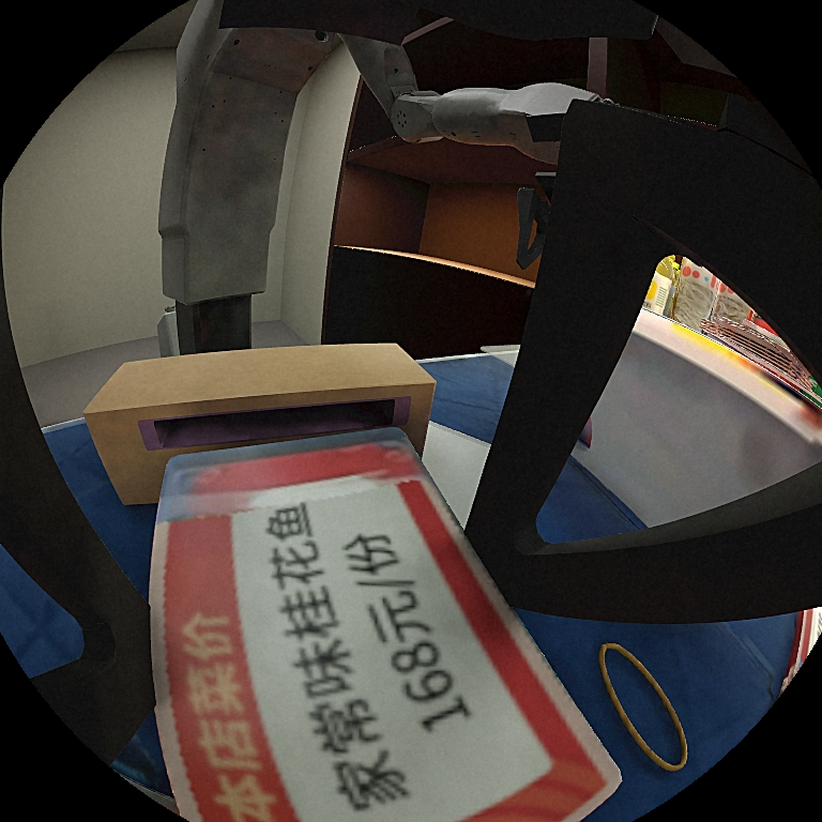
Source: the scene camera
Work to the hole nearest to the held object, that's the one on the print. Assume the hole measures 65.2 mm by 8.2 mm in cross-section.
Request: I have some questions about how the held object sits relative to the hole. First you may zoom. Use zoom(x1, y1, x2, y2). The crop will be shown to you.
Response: zoom(10, 352, 480, 822)
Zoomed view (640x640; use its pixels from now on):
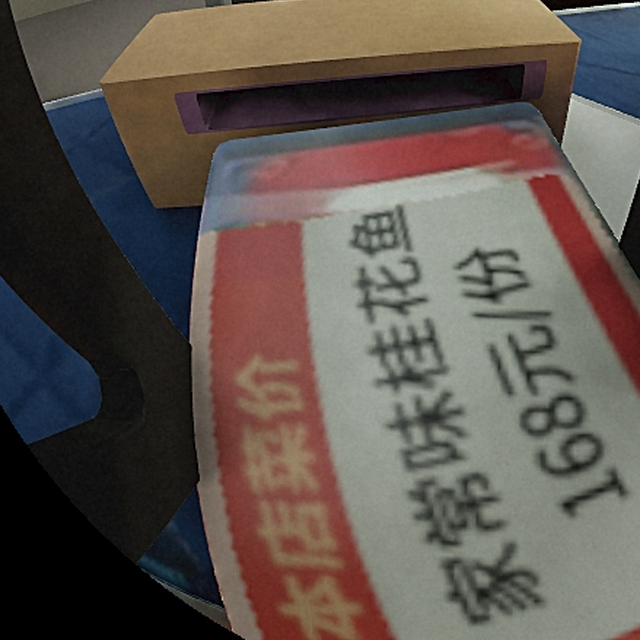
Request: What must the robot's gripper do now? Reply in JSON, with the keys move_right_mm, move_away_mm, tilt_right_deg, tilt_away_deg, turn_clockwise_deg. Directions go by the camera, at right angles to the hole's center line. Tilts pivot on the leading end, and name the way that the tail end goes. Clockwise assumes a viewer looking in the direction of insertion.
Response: {"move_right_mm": -2.1, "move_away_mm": -2.1, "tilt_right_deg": -1, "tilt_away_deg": -4, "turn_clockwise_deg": 2}
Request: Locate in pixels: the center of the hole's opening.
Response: (361, 97)
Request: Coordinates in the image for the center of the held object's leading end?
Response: (375, 127)
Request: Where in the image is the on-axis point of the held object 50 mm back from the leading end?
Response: (443, 418)
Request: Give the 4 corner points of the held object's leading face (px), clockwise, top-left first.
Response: (219, 140), (529, 99), (527, 111), (224, 152)
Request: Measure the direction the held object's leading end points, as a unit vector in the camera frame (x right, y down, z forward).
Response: [-0.38, -0.56, 0.73]
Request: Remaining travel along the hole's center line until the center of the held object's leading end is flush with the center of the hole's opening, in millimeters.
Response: 7.0 mm
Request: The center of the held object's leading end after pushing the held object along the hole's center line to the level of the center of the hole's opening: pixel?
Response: (372, 105)
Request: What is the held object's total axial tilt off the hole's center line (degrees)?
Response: 4 degrees
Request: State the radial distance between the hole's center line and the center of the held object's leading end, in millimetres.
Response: 3.0 mm
